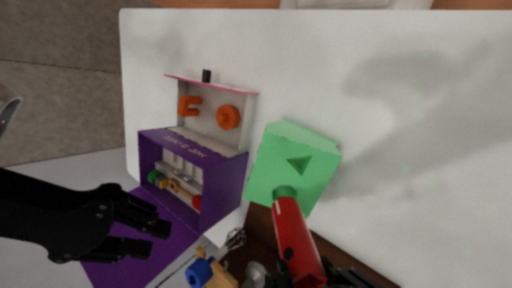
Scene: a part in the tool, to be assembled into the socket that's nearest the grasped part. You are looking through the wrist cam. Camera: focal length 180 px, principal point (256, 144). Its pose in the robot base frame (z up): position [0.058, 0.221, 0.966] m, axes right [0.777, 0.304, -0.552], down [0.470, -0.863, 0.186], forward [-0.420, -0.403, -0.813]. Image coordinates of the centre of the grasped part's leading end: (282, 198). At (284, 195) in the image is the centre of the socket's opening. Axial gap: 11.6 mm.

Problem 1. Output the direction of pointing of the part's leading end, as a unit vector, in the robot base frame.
[-0.64, 0.00, -0.77]

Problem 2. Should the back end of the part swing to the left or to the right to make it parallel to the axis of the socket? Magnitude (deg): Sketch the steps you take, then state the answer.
Leading end at (282, 198)
50 mm back along its center line: (291, 230)
If it were straight, that would be at (283, 228)
The difference has a component of 8.3 px to the right
At about 0.91 px/mm, that's 8.3 / 0.91 = 9.1 mm
Its back end leans asin(9.1 / 50) = 10° that way, so its leading end points to the left
Answer: Left, 10°

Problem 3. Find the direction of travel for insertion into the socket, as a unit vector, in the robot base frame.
[-0.47, 0.00, -0.88]

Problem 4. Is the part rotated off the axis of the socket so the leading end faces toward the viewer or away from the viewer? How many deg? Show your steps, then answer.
Leading end at (282, 198)
50 mm back along its center line: (291, 230)
If it were straight, that would be at (283, 228)
The difference has a component of 2.6 px away from the viewer
At about 0.67 px/mm, that's 2.6 / 0.67 = 3.9 mm
Its back end leans asin(3.9 / 50) = 4° that way, so its leading end points toward the viewer
Answer: Toward, 4°

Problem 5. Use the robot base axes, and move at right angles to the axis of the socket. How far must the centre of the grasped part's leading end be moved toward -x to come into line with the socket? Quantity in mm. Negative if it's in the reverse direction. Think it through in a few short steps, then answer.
Move to the right ≈ 3.4 mm, along [0.81, 0.39, -0.44]
Move away from the viewer ≈ 5.0 mm, along [0.34, -0.92, -0.18]
x: 3.4 × 0.81 + 5.0 × 0.34 = 4.5 mm
Answer: -4.5

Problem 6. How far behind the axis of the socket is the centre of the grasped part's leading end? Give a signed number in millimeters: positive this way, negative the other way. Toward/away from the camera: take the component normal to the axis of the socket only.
-5.0

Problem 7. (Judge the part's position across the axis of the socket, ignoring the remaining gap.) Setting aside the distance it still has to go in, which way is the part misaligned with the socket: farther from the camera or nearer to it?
Nearer

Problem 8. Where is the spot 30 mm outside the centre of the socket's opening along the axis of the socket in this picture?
(285, 211)

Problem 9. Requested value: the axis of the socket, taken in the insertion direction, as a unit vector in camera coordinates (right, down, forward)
[0.12, -0.39, 0.91]

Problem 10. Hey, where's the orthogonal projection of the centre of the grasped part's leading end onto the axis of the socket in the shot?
(285, 201)
